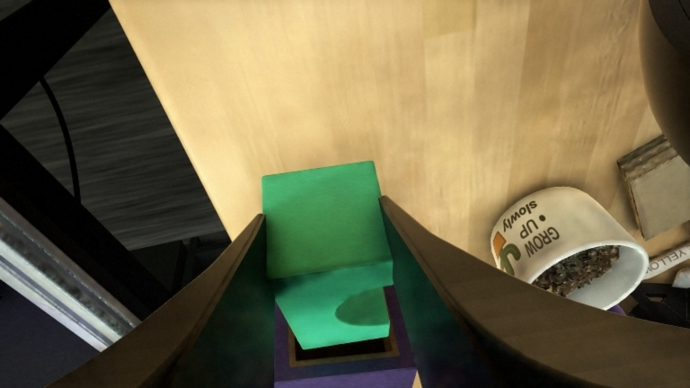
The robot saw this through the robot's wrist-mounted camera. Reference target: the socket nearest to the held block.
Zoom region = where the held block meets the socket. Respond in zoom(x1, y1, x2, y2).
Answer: zoom(190, 78, 500, 388)
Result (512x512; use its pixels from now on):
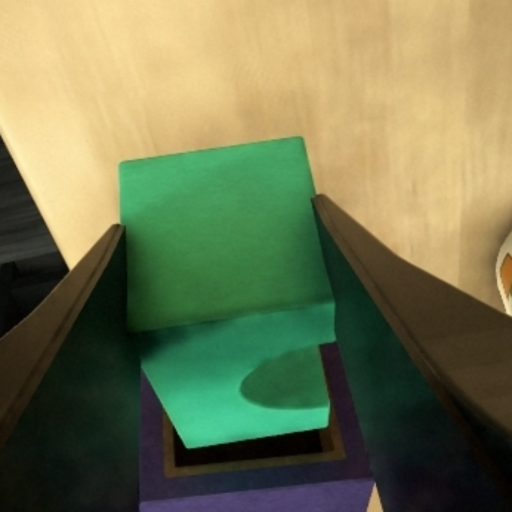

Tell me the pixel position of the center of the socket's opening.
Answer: [246, 390]

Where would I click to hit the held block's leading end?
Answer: [248, 370]

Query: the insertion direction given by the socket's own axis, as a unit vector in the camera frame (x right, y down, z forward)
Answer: [-0.03, 0.77, 0.64]

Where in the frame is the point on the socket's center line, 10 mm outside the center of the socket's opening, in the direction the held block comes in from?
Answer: [247, 368]

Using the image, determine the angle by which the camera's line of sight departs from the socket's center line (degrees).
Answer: 34°

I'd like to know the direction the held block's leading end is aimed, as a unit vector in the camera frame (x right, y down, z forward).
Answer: [0.06, 0.56, 0.82]

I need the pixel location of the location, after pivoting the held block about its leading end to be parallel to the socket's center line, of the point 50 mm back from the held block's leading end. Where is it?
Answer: [254, 234]

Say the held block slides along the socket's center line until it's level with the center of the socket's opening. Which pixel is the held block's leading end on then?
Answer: [247, 391]

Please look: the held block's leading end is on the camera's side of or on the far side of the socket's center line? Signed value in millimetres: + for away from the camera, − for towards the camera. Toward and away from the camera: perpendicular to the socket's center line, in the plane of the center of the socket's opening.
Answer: -0.2

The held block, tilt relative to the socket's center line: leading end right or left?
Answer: right

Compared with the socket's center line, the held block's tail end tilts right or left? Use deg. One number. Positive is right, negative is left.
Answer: -5

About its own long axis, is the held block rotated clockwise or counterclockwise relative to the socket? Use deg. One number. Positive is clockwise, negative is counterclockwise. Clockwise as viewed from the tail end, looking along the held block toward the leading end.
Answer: 0

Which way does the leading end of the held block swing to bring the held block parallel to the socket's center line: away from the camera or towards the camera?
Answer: towards

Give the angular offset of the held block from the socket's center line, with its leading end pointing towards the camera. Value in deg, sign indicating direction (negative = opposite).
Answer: -16

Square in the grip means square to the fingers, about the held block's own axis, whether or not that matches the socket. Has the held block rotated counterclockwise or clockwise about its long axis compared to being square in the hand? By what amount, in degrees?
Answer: 0°

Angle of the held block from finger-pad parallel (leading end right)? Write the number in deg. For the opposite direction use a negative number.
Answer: -1
